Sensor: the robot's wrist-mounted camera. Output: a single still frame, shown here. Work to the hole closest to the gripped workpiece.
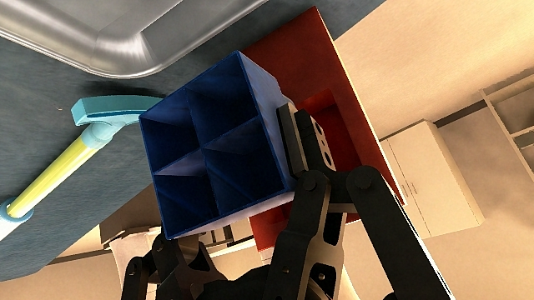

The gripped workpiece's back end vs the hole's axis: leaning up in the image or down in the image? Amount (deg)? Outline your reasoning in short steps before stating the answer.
Leading end at (264, 158)
50 mm back along its center line: (214, 149)
If it were straight, that would be at (215, 142)
The difference has a component of 6.9 px down in the image
At about 2.16 px/mm, that's 6.9 / 2.16 = 3.2 mm
Its back end leans asin(3.2 / 50) = 4° that way, so its leading end points up in the image
Answer: 4° down
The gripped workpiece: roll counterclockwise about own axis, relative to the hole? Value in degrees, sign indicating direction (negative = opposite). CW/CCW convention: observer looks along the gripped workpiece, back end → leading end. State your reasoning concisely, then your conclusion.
Across its leading end, its midline runs from (249, 115) to (280, 204)
Matched to the hole, that would run from (249, 115) to (280, 205)
So it's rolled about 0°
Answer: 0
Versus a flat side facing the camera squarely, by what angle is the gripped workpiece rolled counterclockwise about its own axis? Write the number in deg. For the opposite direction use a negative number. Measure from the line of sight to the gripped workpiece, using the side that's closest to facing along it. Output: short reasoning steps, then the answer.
Across its leading end, its midline runs from (249, 115) to (280, 204)
Square to the camera, that would run from (272, 110) to (256, 206)
So it's rolled about 32° counterclockwise
Answer: +32
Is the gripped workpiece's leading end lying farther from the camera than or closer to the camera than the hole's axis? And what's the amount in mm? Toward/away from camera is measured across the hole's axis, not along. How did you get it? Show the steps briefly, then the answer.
Leading end at (264, 158), hole at (299, 157)
Gap along the axis ≈ 7.6 mm
Pushed straight in, it lands at (269, 159)
Its miss has a component of 26.8 px farther from the camera
Scale that way ≈ 1.47 px/mm
Offset = 26.8 / 1.47 = 18.2 mm
Answer: 18.2 mm farther
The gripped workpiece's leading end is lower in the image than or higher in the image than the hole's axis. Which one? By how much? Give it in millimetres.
7.8 mm lower
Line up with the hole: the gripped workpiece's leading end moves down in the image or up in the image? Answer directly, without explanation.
up
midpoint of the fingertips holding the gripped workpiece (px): (234, 145)
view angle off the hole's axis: 22°
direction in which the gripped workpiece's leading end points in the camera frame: [0.45, 0.10, 0.88]
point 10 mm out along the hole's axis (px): (293, 154)
